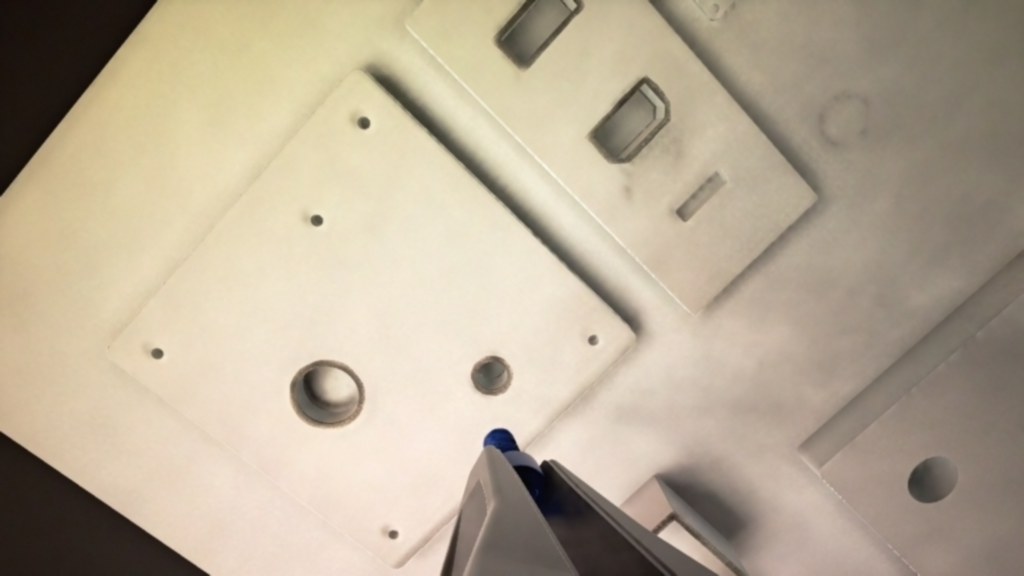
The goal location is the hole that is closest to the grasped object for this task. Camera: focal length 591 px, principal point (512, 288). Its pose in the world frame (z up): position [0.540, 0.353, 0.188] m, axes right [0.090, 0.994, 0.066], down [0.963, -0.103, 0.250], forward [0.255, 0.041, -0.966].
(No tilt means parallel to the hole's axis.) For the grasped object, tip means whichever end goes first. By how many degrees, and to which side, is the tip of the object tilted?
7° to the left
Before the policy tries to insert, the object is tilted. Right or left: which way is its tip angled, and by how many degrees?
Left, 7 degrees
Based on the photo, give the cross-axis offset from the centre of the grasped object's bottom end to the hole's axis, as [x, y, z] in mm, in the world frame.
[-4.6, -0.1, 0.0]
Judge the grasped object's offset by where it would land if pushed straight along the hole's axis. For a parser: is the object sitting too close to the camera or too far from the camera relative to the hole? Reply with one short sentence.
It is too far from the camera.
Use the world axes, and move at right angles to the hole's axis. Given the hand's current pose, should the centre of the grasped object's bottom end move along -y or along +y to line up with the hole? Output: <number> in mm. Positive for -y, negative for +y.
+0.1
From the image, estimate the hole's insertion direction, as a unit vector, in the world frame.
[0.00, 0.00, -1.00]
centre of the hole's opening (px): (492, 376)
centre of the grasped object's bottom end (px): (498, 442)
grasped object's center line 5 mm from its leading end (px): (501, 450)
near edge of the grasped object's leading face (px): (497, 427)
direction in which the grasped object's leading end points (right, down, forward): [-0.17, -0.12, 0.98]
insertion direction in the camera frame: [-0.07, -0.25, 0.97]
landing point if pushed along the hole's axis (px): (493, 390)
